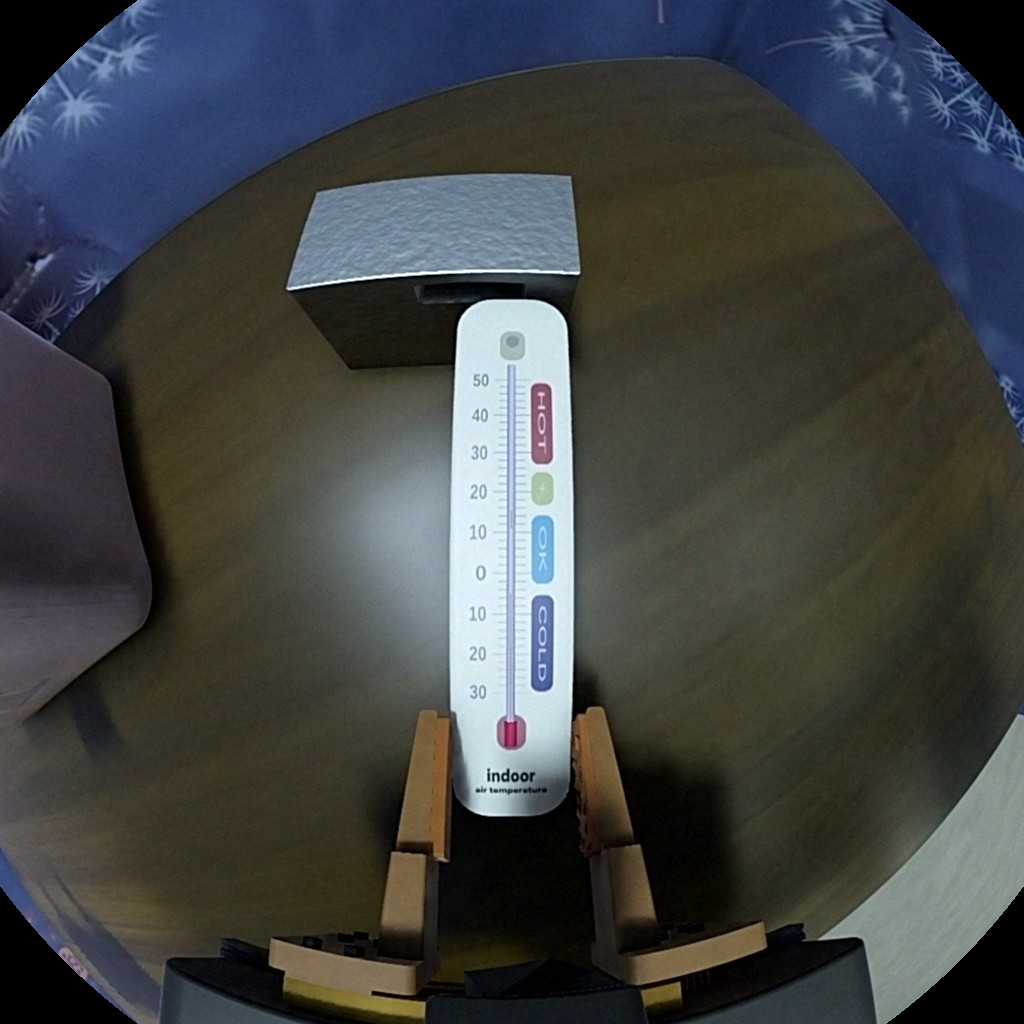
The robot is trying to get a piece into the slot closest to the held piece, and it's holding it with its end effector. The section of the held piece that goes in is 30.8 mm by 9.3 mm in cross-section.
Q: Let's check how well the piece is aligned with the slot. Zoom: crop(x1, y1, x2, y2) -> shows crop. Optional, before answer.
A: crop(270, 210, 870, 810)
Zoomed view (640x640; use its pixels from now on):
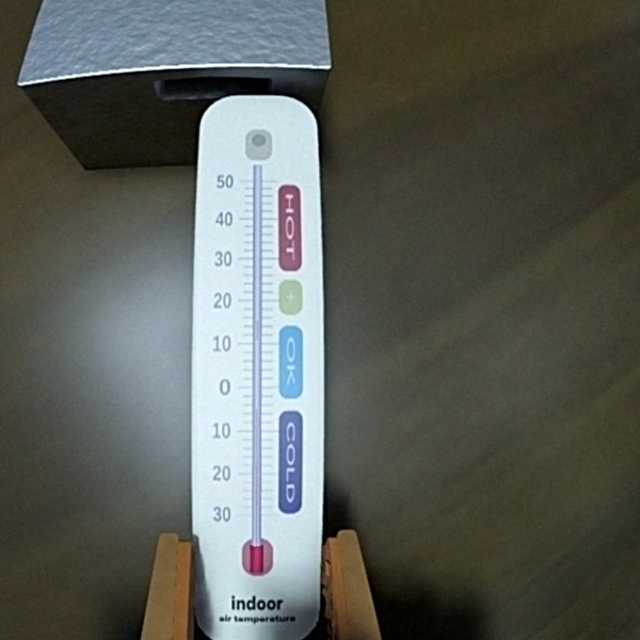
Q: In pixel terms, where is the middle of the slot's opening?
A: [213, 87]
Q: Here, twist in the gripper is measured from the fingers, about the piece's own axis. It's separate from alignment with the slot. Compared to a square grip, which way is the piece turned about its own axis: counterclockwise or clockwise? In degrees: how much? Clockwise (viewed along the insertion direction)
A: 1 degree counterclockwise
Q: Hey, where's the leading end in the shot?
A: [258, 102]
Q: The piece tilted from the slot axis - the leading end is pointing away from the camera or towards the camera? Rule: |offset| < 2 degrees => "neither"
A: neither
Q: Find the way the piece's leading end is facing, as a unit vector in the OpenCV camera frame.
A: [0.00, -0.99, 0.12]
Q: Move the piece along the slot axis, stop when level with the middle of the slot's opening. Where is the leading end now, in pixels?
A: [258, 94]
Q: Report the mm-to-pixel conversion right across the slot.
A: 3.7
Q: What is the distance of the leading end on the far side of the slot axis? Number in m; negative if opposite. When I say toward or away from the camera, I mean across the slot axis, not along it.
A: +0.0029
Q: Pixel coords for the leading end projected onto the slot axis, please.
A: [213, 95]
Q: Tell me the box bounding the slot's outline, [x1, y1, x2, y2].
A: [153, 76, 273, 99]
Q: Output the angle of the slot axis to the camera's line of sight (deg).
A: 54
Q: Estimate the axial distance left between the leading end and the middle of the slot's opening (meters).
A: 0.0028
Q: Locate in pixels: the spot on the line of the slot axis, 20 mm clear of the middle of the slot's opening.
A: [210, 150]
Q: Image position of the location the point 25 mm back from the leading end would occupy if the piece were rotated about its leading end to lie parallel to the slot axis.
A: [257, 182]
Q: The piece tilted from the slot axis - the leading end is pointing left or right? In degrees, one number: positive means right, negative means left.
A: 0
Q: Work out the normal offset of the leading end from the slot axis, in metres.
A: 0.0127
